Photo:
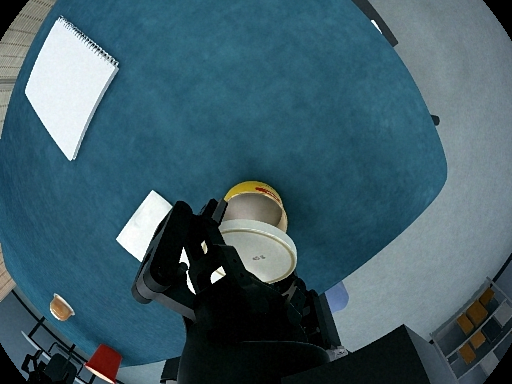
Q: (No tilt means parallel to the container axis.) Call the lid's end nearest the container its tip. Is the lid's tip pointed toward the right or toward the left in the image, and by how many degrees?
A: Toward the right, 4°
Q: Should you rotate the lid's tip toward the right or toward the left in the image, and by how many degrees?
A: Toward the left, 4°
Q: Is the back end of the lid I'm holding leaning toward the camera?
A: No.
